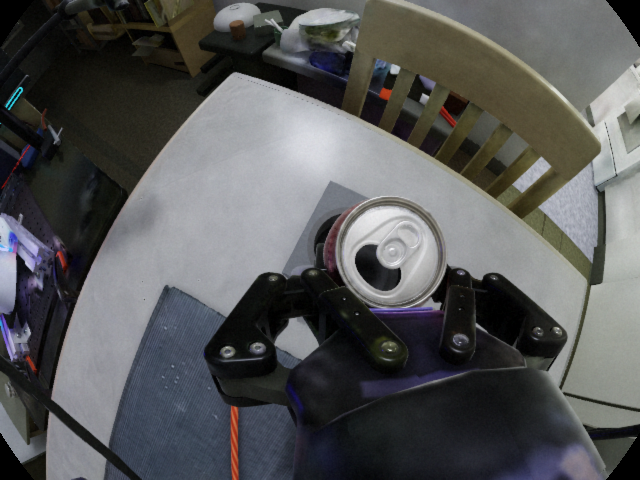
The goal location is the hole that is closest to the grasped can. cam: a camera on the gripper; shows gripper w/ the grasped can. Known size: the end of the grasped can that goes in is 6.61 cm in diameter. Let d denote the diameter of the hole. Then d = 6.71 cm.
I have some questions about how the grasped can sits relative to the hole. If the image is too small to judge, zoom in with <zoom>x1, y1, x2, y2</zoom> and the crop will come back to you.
<zoom>250, 180, 450, 380</zoom>
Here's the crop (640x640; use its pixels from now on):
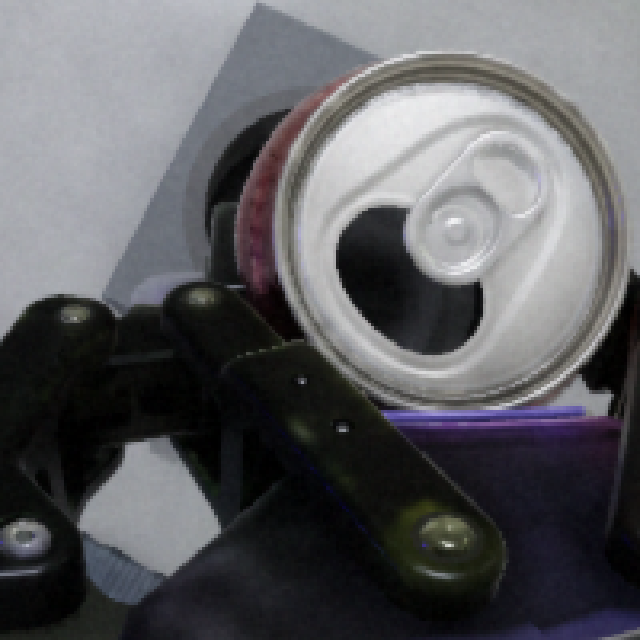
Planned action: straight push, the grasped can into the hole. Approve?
No. Swing the grasped can's back end 4° to the right, pivoting on its bottom. Move the grasped can 11 mm to the left and 25 mm toward the top of the picture. Then push it straight in.
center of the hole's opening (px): [318, 213]
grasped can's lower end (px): [360, 295]
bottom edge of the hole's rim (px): [320, 327]
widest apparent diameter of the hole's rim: 225 px
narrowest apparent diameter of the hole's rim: 217 px
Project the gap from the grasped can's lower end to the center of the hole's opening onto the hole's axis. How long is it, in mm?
Hard to tell from nearly end-on: roughly 0 to 7 mm. A look from the side would help.
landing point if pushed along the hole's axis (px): [358, 296]
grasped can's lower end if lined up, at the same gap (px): [319, 211]
